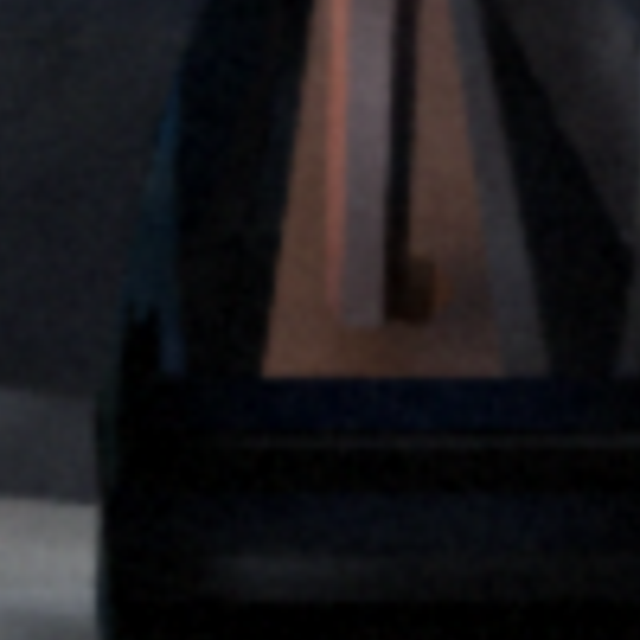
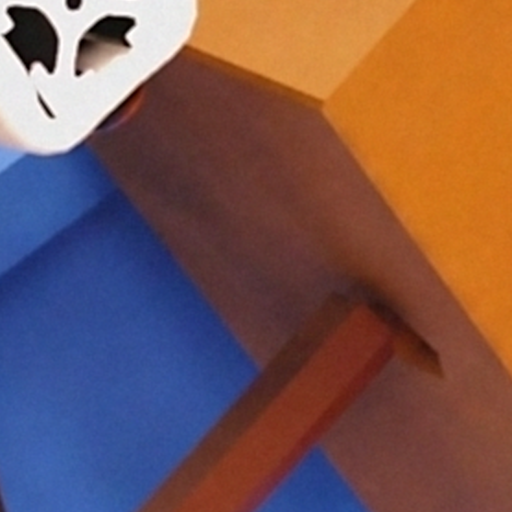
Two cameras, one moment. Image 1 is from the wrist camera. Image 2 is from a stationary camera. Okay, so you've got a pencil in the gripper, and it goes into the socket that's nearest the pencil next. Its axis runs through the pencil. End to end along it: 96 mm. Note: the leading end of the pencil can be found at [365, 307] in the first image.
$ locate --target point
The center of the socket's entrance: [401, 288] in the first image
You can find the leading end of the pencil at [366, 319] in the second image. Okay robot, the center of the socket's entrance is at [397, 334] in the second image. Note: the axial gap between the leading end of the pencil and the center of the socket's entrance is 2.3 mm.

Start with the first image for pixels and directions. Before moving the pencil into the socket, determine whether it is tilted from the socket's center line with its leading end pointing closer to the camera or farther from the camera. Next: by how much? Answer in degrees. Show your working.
Leading end at [365, 307]
30 mm back along its center line: [376, 26]
If it were straight, that would be at [380, 23]
The difference has a component of 3.6 px closer to the camera
At about 6.97 px/mm, that's 3.6 / 6.97 = 0.5 mm
Its rear end leans asin(0.5 / 30) = 1° that way, so its leading end points farther from the camera
So: 1° farther
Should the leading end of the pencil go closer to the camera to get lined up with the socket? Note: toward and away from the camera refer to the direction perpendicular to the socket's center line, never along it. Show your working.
The first image: leading end at [365, 307], socket at [401, 288]
The second image: leading end at [366, 319], socket at [397, 334]
Let g be the gap along the axis, d the offset away from the first image's camera, and s the offset to the right in the first image
s ≈ -3.1 mm
In the first image it looks -1.8 mm out along the axis: 0.76 g + 0.65 d + 0.01 s = -1.8
In the second image it looks -2.6 mm across the axis (right is positive): 0.82 d - 0.58 s = -2.6
Solving: g = 2.3 mm, d = -5.4 mm
So: no
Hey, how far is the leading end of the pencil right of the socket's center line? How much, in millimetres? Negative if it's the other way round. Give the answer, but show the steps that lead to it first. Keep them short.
Leading end at [365, 307], socket at [401, 288]
Gap along the axis ≈ 2.3 mm
Pushed straight in, it lands at [364, 326]
Its miss has a component of 35.1 px left
Scale that way ≈ 11.28 px/mm
Offset = 35.1 / 11.28 = 3.1 mm
So: -3.1
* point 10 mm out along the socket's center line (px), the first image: [407, 202]
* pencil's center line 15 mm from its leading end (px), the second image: [243, 457]
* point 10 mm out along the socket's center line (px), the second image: [317, 426]
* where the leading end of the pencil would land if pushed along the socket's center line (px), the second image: [385, 298]
